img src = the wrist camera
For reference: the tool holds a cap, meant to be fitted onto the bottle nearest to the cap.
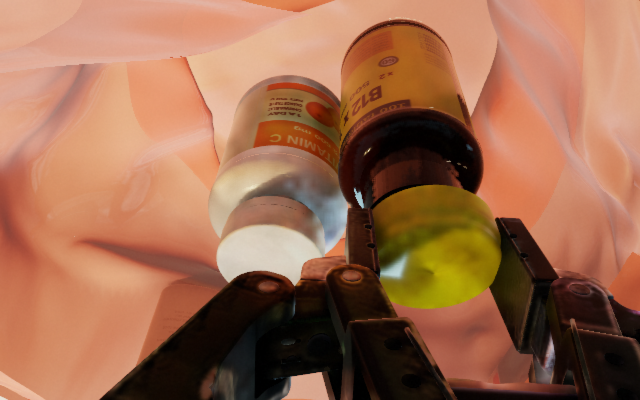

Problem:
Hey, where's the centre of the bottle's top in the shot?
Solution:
(417, 225)
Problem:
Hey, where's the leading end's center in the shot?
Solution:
(427, 233)
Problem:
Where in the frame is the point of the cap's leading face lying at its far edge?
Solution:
(433, 274)
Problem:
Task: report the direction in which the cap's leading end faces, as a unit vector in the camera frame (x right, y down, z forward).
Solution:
[0.03, -0.69, 0.72]
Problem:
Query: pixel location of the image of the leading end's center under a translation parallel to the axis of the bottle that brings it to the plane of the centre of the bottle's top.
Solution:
(426, 226)
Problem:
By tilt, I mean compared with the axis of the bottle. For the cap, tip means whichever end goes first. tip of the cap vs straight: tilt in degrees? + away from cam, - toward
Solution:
-4°
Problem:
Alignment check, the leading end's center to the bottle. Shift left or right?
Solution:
left
